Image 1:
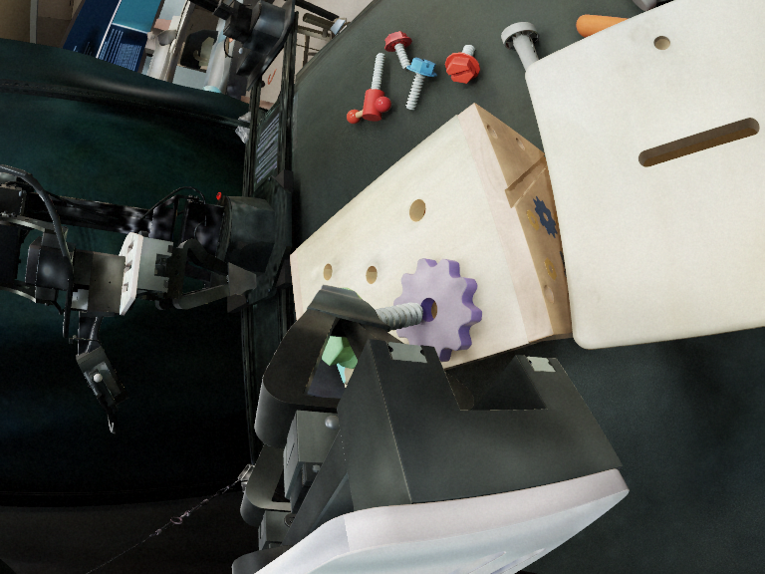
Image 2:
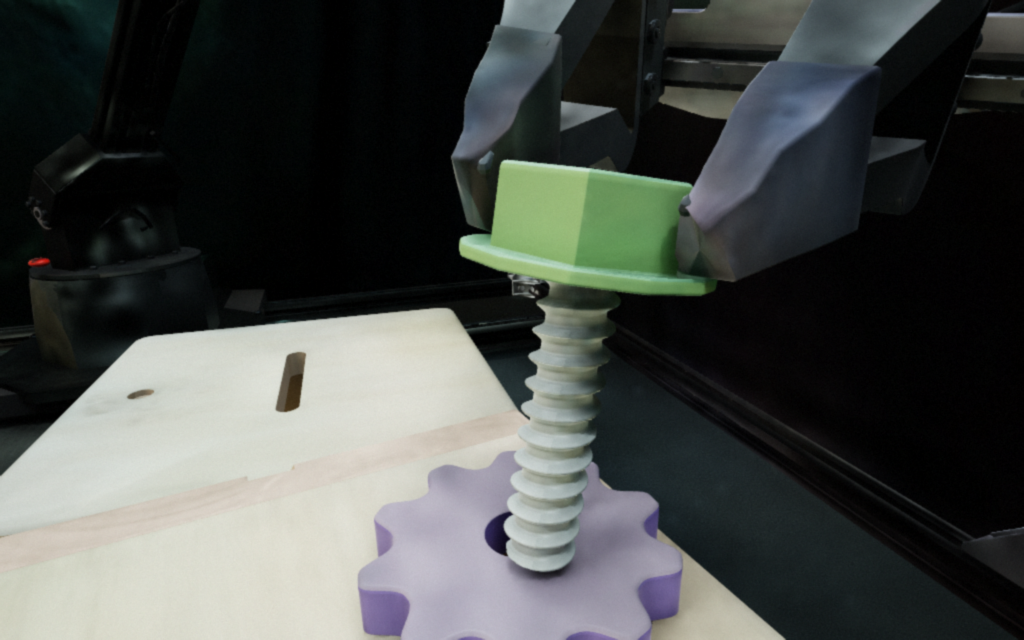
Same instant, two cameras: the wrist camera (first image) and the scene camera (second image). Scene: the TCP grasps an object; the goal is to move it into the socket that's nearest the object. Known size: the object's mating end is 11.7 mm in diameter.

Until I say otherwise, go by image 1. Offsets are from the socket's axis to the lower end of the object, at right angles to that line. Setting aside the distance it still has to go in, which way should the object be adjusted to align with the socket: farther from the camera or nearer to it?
Nearer

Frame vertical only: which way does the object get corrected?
Toward the top

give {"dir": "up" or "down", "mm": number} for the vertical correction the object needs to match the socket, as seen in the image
{"dir": "up", "mm": 2.0}

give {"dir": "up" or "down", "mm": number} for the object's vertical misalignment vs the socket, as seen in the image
{"dir": "down", "mm": 2.0}

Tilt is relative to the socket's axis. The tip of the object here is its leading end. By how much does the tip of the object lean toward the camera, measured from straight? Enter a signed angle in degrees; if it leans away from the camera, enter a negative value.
-3°

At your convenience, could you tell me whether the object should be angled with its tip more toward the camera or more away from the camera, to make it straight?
Toward

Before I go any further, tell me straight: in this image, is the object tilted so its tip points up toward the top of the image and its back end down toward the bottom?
Yes
